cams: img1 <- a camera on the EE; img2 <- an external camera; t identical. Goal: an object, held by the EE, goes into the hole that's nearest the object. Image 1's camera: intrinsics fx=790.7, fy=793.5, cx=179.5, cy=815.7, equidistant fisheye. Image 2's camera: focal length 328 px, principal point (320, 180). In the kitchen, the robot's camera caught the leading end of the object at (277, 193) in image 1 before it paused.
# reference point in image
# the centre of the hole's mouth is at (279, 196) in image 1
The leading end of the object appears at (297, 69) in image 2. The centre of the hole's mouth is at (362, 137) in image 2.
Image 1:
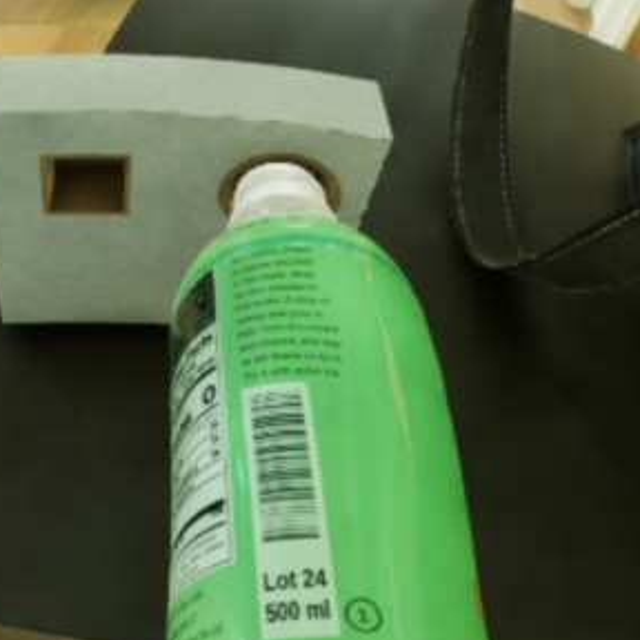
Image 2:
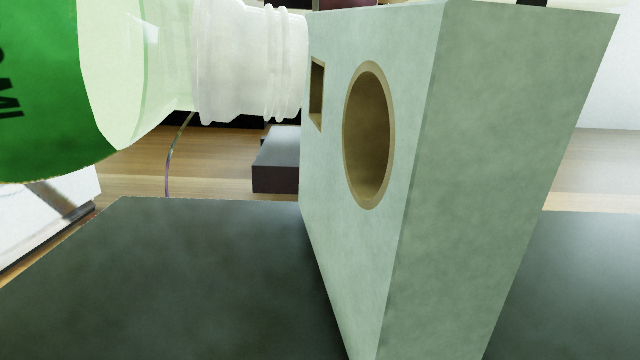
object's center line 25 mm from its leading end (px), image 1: (284, 241)
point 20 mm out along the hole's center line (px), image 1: (283, 235)
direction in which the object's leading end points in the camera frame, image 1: [0.00, -0.99, 0.16]
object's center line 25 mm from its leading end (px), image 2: (195, 56)
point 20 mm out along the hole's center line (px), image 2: (292, 138)
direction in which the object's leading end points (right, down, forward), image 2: [0.96, 0.04, 0.26]
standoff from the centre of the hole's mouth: 18 mm
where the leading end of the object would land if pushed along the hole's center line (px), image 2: (363, 71)
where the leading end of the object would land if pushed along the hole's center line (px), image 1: (274, 159)
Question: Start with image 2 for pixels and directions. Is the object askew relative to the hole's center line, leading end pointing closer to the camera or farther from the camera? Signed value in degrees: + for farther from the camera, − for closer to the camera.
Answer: 1
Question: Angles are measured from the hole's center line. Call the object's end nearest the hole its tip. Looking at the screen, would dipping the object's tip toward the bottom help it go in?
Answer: No
